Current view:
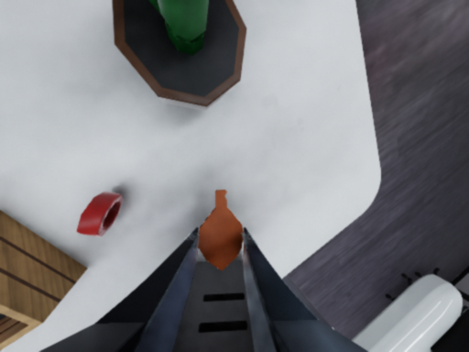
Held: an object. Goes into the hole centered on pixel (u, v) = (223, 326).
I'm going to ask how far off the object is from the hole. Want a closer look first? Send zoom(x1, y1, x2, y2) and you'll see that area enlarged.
zoom(80, 132, 300, 352)
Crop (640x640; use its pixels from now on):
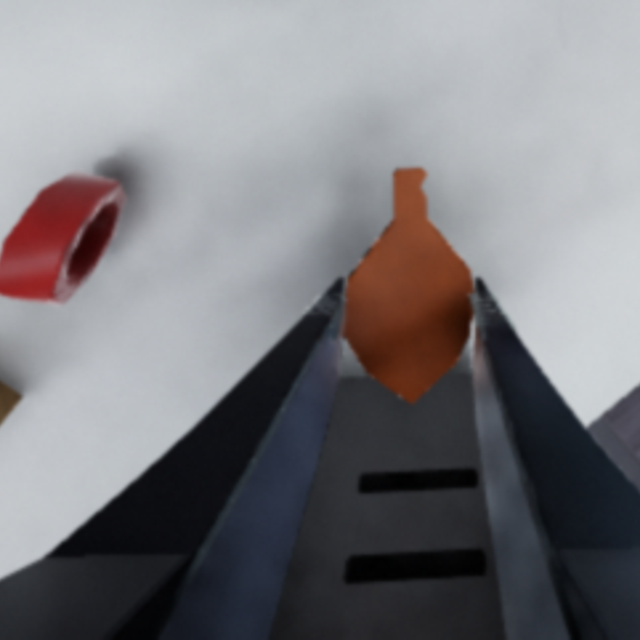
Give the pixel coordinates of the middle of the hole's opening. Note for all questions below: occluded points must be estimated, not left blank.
(415, 565)
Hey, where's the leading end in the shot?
(411, 400)
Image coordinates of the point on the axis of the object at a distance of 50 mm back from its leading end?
(409, 199)
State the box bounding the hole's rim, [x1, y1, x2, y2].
[342, 547, 487, 584]
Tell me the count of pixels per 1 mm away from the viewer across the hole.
5.8
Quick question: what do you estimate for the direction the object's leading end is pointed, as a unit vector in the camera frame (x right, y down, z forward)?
[0.01, 1.00, 0.02]
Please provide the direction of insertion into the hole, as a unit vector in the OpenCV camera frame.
[0.01, 0.96, 0.27]
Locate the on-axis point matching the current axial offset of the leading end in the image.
(411, 474)
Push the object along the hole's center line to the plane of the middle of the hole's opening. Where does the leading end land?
(415, 483)
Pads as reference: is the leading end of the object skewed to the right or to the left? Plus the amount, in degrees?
Right, 1°
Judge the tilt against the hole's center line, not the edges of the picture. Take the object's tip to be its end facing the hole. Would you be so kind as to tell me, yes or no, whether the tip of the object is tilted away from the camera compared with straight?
No
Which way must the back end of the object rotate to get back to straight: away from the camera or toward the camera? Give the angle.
Toward the camera, 14°
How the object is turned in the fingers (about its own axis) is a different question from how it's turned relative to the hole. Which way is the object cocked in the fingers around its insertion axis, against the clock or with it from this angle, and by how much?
Against the clock, 7°
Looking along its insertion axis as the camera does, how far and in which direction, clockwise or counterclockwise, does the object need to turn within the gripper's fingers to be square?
It needs to turn 7° clockwise in the fingers.
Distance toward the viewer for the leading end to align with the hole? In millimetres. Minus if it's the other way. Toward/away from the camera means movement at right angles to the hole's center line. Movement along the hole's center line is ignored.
16.5
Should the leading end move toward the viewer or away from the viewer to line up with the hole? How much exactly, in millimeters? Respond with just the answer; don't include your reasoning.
Toward, 16.5 mm
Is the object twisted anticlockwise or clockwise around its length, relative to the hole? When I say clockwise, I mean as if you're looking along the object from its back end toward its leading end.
Anticlockwise
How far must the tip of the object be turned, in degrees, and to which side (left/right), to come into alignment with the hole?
2 degrees, right
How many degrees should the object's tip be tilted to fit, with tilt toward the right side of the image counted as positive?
2°
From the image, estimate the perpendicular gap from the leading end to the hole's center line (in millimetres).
16.5 mm
